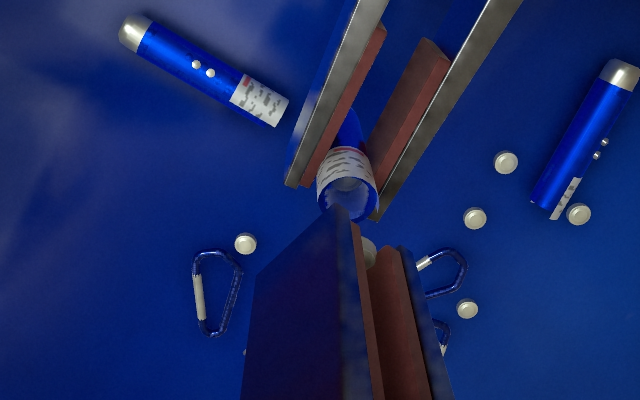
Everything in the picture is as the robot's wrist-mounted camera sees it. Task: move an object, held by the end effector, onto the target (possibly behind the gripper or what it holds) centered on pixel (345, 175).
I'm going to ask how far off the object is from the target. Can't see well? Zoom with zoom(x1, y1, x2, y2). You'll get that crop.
zoom(270, 130, 440, 300)
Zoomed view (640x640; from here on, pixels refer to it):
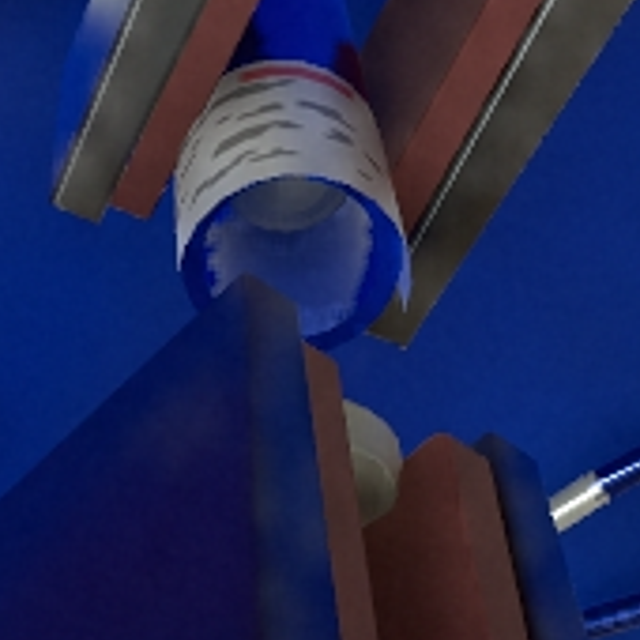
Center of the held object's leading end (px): (314, 444)
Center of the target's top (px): (282, 171)
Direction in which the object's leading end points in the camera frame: [0.13, -0.74, 0.66]

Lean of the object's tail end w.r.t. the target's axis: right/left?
Left

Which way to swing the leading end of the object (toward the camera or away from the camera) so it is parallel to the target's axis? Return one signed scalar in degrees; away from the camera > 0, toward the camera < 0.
23

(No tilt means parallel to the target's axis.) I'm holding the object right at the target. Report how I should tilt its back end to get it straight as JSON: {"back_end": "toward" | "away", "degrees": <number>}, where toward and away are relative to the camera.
{"back_end": "toward", "degrees": 23}
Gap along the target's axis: 3.18 cm

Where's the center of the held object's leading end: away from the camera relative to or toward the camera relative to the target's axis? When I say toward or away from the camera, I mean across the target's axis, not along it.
Away

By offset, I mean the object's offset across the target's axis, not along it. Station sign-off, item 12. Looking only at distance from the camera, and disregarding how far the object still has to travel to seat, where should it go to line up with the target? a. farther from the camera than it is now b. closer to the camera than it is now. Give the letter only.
b
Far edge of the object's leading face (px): (327, 496)
